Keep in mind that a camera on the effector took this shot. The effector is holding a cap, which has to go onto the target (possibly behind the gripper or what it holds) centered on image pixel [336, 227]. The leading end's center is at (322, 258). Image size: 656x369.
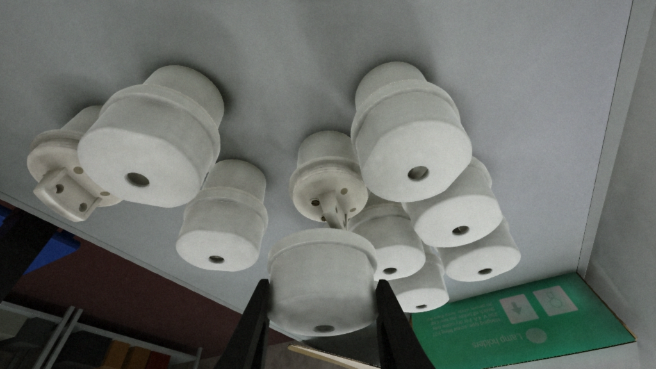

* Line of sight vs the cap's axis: 61°
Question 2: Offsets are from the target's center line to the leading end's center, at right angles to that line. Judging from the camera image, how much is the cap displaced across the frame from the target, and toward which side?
7.3 mm toward the left
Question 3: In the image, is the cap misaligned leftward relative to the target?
Yes
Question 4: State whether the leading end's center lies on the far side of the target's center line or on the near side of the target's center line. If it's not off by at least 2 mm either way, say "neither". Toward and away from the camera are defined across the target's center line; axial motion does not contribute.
neither
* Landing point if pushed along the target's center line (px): (321, 227)
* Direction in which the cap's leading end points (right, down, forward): [-0.03, -0.72, 0.69]
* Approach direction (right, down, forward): [-0.03, -0.71, 0.70]
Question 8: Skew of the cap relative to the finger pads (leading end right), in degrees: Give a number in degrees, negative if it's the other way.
-1
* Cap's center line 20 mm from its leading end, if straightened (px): (323, 300)
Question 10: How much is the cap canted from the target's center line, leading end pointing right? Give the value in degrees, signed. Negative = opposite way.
0
